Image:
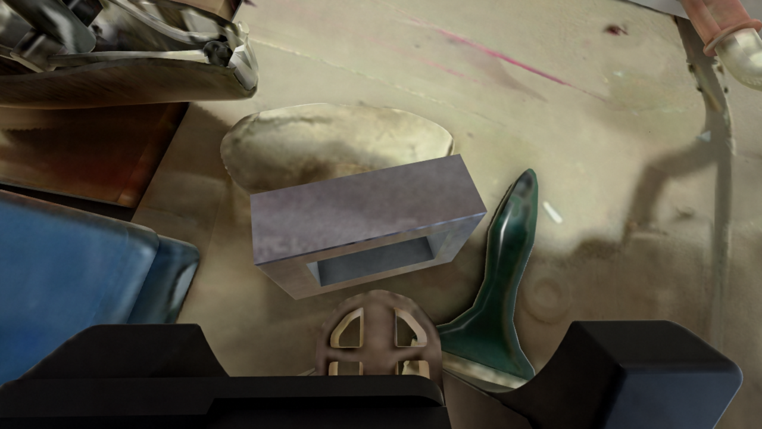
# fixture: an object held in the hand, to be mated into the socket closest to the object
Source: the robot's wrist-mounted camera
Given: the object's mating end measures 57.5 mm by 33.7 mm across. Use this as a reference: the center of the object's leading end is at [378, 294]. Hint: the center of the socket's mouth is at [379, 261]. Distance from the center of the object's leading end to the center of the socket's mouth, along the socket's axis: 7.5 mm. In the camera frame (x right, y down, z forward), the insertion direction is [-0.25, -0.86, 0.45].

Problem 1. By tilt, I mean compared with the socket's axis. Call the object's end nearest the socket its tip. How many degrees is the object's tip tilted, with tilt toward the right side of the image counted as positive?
14°

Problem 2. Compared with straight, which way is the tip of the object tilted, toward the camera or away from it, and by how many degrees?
Toward the camera, 3°

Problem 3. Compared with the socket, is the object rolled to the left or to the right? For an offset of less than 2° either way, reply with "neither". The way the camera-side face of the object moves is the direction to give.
neither

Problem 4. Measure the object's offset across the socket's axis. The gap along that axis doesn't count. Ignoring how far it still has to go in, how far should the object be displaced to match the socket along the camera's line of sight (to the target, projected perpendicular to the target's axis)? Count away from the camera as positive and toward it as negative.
-34 mm

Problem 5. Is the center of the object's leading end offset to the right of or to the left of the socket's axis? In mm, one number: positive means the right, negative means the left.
-5
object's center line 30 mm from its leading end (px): [378, 354]
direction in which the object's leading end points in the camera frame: [-0.01, -0.91, 0.41]
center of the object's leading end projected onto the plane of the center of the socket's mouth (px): [374, 281]
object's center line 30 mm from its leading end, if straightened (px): [392, 352]
